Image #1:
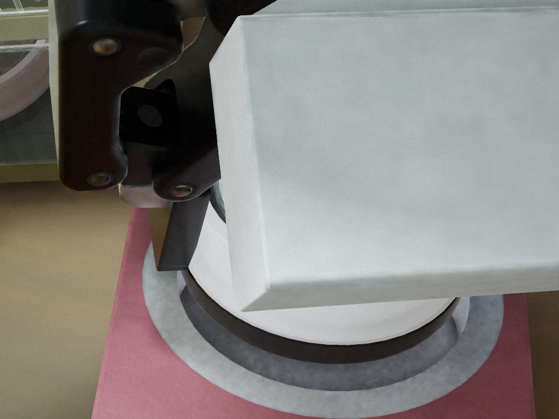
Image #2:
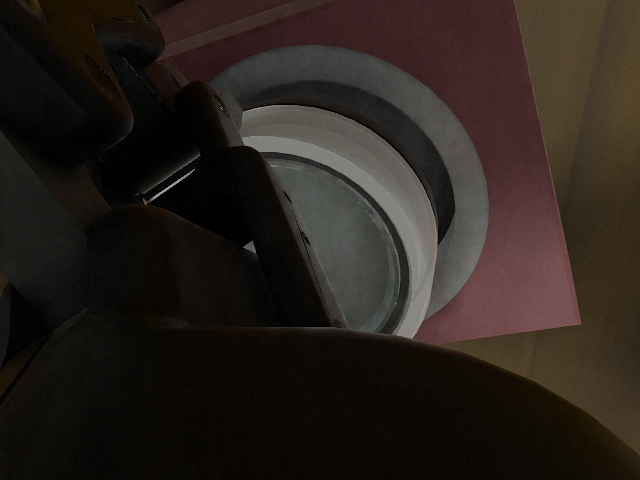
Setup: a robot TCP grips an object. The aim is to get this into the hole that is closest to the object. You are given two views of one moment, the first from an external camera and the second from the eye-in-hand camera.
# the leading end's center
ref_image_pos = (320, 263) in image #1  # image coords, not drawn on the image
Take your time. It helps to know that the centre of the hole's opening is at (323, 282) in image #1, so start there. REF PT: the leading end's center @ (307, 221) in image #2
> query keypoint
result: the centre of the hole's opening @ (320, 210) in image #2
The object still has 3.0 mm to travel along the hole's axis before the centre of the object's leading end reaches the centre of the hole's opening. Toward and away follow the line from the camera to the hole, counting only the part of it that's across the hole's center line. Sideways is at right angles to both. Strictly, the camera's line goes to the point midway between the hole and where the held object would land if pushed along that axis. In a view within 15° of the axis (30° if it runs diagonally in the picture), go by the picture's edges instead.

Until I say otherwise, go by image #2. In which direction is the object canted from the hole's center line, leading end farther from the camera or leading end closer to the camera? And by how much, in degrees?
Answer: 0°
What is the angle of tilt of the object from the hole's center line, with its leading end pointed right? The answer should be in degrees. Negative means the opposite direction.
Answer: 0
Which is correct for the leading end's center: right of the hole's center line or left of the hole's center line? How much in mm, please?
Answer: Left, 1.8 mm
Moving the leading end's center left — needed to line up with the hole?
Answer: No
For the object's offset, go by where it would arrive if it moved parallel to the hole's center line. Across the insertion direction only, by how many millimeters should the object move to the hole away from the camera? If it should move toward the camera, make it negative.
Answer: -3.4 mm
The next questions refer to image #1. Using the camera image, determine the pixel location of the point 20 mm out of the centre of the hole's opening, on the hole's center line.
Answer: (332, 222)
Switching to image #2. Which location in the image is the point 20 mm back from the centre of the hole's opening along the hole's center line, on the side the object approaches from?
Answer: (302, 246)
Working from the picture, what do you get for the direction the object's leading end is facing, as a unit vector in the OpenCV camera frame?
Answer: [0.23, -0.48, 0.84]
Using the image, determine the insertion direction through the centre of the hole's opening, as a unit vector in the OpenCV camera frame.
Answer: [0.22, -0.49, 0.84]
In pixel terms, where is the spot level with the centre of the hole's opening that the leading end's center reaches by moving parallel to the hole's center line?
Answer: (310, 216)
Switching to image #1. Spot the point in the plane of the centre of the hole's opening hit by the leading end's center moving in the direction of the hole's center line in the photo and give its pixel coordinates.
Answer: (319, 272)
